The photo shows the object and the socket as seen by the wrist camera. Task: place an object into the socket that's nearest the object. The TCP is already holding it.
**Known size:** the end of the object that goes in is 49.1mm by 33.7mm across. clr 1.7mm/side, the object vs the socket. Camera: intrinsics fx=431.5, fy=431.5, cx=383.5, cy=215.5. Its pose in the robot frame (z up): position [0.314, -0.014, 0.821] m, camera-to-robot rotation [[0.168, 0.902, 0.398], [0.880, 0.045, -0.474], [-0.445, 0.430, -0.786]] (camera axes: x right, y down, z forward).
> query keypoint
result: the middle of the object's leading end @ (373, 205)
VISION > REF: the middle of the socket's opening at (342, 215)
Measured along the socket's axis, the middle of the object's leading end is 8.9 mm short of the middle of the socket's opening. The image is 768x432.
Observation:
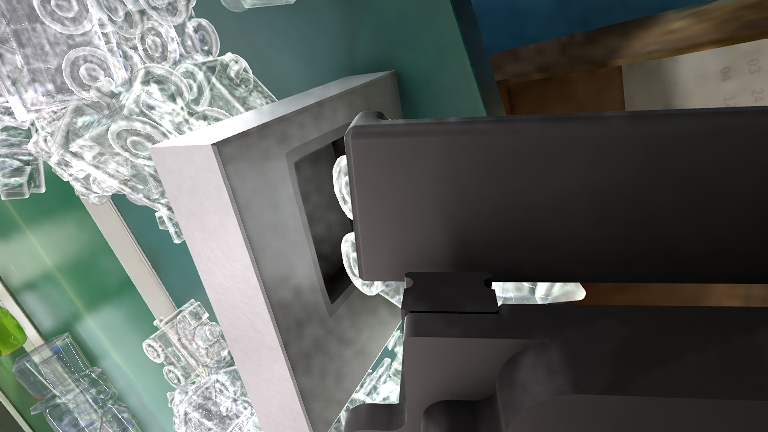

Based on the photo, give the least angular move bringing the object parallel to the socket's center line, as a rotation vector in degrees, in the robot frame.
[-22, 0, 5]

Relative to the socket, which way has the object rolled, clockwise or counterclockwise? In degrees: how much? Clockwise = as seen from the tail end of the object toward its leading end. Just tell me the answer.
clockwise, 3 degrees

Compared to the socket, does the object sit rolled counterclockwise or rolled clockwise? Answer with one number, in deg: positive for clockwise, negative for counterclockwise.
3
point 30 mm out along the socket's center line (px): (420, 219)

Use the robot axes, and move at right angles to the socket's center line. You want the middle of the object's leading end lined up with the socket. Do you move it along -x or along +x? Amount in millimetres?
+x, 0.9 mm
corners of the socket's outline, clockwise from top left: (291, 163), (353, 128), (379, 253), (330, 307)

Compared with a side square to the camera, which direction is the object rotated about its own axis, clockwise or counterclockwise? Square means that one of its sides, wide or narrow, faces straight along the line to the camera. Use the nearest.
counterclockwise

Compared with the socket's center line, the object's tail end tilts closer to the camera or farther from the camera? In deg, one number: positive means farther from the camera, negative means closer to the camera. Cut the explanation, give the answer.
-18
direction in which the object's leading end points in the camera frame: [-0.65, -0.28, 0.70]
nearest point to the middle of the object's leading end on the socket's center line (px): (363, 216)
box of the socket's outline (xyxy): [291, 128, 379, 307]
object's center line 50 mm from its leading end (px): (488, 251)
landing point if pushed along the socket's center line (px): (352, 204)

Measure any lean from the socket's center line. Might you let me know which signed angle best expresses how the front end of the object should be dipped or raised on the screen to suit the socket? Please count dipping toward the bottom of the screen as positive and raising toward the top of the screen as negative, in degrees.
+14°

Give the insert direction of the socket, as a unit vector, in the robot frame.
[0.00, -1.00, 0.00]

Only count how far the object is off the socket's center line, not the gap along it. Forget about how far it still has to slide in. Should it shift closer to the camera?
Yes

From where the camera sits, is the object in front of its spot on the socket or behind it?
behind
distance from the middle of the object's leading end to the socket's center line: 7.8 mm
